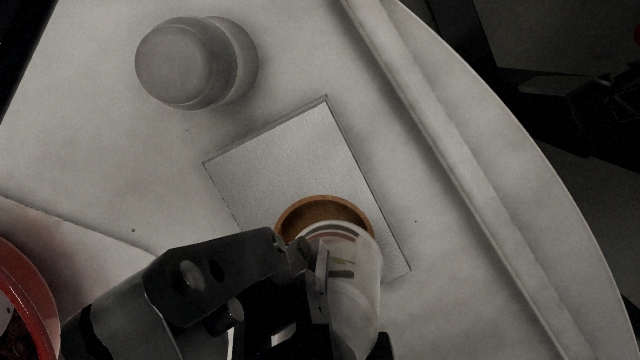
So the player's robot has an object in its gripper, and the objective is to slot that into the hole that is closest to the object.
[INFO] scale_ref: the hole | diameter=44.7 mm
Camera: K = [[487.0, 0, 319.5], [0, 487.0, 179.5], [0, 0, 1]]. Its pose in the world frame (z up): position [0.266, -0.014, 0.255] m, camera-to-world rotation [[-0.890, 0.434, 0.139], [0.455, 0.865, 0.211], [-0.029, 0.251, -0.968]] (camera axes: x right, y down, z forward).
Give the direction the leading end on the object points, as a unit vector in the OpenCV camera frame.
[0.11, -0.29, 0.95]
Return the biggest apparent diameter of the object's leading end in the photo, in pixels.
95 px
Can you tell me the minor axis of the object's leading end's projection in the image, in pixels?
85 px
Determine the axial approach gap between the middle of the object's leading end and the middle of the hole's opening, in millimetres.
9 mm
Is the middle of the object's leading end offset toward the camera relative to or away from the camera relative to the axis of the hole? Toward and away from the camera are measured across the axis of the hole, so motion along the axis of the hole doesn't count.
away
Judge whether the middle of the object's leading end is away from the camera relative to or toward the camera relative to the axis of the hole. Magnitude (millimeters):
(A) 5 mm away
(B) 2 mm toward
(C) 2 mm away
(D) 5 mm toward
A
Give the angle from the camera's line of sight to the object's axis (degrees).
27°
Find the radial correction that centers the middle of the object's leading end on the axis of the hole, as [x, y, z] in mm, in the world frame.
[2.6, -7.4, 0.0]
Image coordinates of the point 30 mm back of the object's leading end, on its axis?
[329, 297]
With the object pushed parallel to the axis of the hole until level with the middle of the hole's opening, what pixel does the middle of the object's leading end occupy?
[335, 255]
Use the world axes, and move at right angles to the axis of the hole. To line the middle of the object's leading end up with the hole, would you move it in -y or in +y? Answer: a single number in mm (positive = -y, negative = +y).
7
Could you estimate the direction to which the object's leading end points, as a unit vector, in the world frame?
[-0.09, 0.00, -1.00]
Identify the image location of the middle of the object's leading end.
[335, 263]
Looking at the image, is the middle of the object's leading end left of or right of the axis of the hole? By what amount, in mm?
right, 6 mm
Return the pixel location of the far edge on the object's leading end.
[334, 305]
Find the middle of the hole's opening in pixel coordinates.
[323, 244]
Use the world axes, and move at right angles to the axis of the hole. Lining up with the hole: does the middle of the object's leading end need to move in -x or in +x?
+x
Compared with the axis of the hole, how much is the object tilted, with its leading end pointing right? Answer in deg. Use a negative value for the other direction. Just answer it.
5
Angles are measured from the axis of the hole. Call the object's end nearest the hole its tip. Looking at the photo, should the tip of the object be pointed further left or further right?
It should be pointed further left.
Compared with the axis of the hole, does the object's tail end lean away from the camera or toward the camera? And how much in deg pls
away, 3°
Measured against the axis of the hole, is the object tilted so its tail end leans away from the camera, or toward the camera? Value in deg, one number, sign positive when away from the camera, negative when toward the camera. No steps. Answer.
3
